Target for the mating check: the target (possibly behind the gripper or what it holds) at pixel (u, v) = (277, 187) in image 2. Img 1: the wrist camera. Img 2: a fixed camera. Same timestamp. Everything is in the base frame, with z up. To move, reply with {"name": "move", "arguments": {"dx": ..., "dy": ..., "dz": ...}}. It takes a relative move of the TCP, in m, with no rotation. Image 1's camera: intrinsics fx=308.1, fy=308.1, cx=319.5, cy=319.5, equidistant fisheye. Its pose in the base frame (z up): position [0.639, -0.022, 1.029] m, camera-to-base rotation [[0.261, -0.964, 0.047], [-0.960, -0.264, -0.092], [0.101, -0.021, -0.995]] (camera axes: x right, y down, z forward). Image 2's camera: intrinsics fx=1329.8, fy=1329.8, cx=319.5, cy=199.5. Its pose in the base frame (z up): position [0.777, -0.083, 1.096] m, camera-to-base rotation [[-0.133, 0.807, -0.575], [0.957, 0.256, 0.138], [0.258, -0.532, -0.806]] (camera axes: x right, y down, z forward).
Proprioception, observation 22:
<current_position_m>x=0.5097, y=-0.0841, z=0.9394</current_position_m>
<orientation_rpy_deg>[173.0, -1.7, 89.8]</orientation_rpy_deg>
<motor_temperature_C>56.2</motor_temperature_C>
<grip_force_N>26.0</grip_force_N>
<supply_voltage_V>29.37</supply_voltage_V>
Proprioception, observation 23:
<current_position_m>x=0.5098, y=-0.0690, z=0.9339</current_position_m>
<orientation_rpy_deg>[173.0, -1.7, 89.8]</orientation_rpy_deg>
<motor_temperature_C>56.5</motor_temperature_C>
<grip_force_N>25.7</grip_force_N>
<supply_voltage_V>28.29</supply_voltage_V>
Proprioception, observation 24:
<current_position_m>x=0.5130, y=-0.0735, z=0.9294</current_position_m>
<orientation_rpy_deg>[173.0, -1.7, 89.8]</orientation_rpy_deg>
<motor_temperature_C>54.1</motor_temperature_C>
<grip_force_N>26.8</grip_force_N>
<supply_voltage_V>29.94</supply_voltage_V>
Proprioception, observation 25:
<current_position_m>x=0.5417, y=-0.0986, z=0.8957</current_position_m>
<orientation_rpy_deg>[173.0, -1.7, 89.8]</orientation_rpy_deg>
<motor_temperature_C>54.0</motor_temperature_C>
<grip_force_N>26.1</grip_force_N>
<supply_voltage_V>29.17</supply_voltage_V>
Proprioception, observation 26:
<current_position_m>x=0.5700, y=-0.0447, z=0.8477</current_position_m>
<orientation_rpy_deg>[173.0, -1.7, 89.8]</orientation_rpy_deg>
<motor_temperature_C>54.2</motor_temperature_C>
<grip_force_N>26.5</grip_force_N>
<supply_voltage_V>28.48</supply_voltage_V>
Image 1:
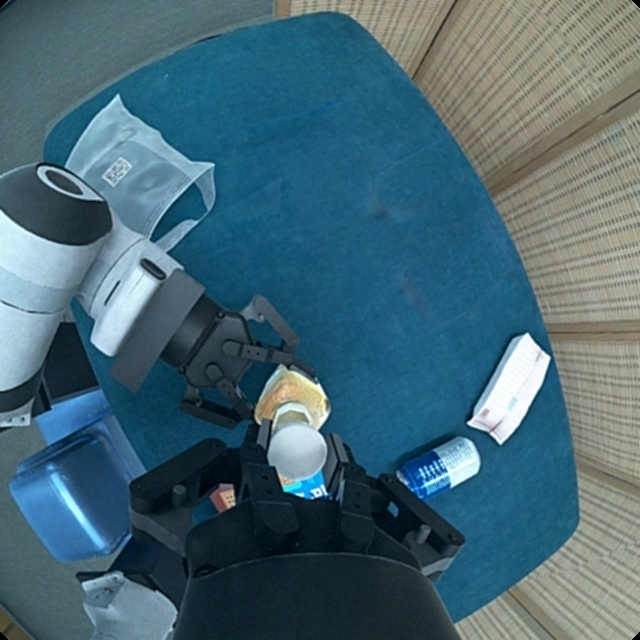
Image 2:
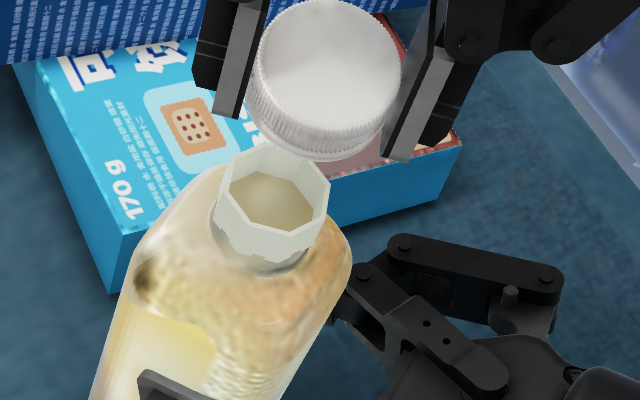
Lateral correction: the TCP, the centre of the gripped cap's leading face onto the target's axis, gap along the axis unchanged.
{"name": "move", "arguments": {"dx": 0.0002, "dy": 0.0001, "dz": 0.0000}}

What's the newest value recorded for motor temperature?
54.2 C

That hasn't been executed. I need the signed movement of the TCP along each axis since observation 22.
x=0.0603, y=0.0394, z=-0.0917

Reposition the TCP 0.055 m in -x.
{"name": "move", "arguments": {"dx": -0.0550, "dy": 0.0000, "dz": 0.0000}}
